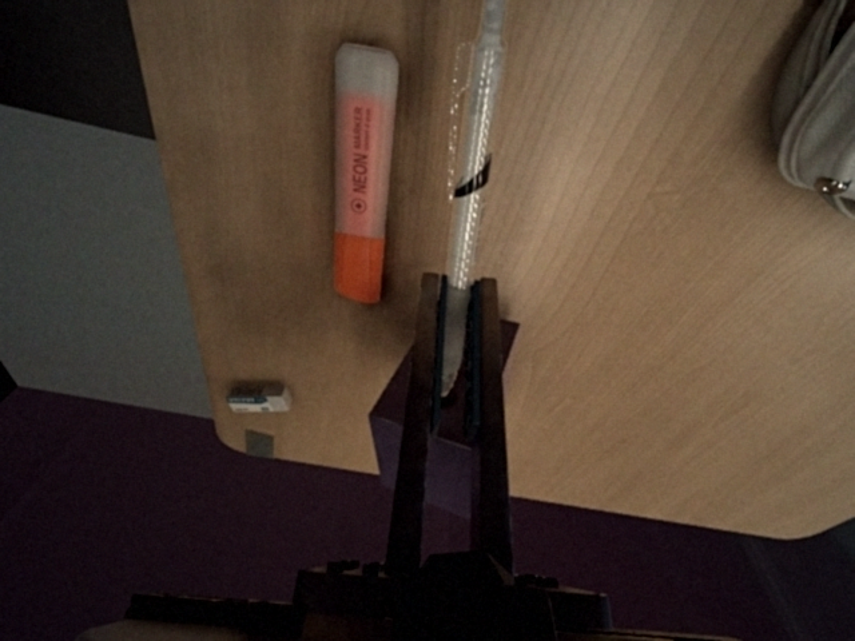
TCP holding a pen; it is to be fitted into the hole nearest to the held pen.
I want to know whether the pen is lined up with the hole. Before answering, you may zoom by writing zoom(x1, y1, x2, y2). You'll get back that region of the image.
zoom(370, 310, 510, 450)
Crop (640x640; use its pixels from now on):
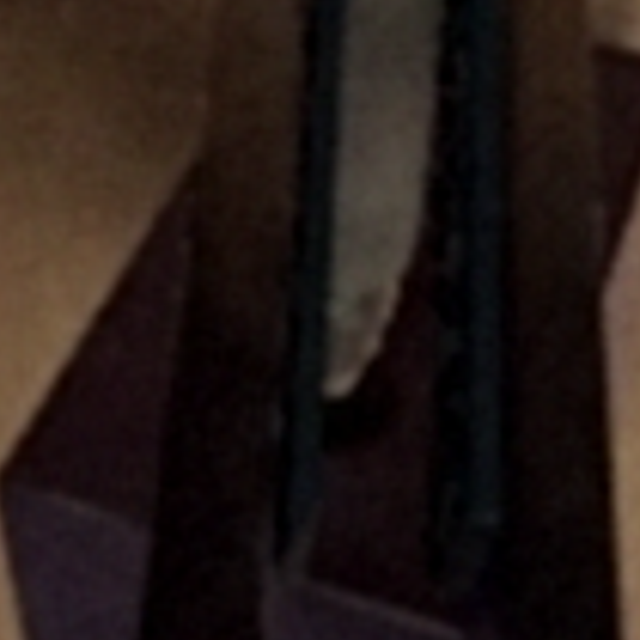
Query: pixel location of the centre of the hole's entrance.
(334, 397)
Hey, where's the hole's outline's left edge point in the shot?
(269, 396)
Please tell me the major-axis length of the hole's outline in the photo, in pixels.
130 px
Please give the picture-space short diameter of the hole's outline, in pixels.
103 px
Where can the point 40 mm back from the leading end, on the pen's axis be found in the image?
(375, 62)
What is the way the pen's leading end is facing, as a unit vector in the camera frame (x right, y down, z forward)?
[-0.07, 0.80, 0.60]
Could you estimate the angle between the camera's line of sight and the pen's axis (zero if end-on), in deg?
43.3°
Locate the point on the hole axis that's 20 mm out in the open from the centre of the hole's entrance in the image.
(334, 260)
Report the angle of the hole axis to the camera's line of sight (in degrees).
38.7°
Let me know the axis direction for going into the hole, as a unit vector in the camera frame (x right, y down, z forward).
[0.02, 0.76, 0.65]
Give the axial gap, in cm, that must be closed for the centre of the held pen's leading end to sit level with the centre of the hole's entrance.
0.19 cm
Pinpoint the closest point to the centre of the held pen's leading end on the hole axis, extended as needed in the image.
(334, 385)
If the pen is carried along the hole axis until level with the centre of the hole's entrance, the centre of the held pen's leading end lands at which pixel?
(334, 393)
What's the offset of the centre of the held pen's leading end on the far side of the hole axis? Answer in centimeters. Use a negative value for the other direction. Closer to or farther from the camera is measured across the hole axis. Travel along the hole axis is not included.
0.05
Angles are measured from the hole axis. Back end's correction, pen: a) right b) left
b
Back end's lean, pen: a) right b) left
a
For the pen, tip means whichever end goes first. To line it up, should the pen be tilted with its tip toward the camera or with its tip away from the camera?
Tilt it 3.9° with its tip away from the camera.
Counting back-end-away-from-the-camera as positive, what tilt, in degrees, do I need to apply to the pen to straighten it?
-3.9 degrees
